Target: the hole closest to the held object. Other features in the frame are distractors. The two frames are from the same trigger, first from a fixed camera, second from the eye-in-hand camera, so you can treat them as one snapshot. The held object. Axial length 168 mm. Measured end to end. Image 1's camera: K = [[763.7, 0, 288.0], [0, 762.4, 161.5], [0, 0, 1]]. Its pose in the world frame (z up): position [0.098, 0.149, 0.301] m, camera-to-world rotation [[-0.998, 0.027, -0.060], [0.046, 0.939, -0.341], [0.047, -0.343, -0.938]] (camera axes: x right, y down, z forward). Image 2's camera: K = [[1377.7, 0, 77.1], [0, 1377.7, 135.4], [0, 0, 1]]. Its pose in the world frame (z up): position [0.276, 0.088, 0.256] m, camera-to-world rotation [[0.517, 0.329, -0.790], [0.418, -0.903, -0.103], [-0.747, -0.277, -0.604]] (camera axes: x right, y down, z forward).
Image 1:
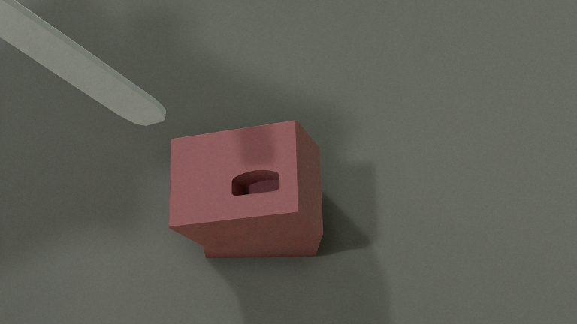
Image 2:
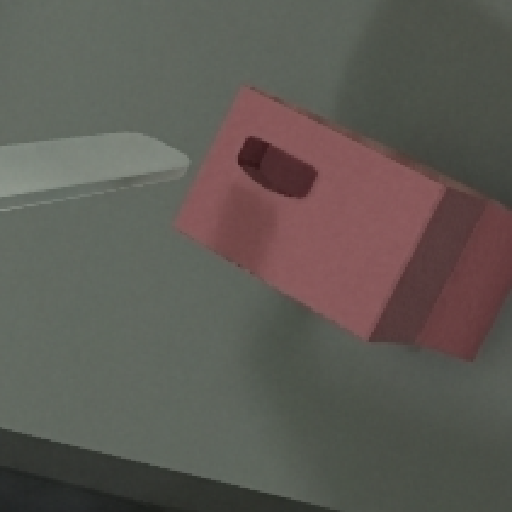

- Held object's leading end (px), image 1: (155, 119)
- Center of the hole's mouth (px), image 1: (255, 181)
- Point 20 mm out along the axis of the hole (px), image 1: (231, 162)
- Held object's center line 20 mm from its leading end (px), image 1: (101, 83)
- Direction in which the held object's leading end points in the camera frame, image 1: [0.49, 0.38, 0.78]
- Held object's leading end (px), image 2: (165, 152)
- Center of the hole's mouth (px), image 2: (274, 169)
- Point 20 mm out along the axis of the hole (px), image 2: (229, 156)
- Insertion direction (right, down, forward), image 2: [0.52, 0.14, 0.84]
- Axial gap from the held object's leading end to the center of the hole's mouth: 54.8 mm
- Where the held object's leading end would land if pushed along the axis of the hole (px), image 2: (303, 190)
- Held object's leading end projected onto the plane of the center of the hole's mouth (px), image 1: (235, 181)
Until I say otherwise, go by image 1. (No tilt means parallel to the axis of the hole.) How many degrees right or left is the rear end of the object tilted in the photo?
11° left.
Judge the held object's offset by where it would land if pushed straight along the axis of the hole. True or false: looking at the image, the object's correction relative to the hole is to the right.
True
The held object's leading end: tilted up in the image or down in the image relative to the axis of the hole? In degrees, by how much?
6° down
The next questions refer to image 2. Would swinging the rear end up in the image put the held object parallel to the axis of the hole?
Yes
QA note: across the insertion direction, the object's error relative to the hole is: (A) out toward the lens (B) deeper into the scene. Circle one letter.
A
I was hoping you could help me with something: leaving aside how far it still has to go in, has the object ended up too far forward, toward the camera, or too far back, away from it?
forward
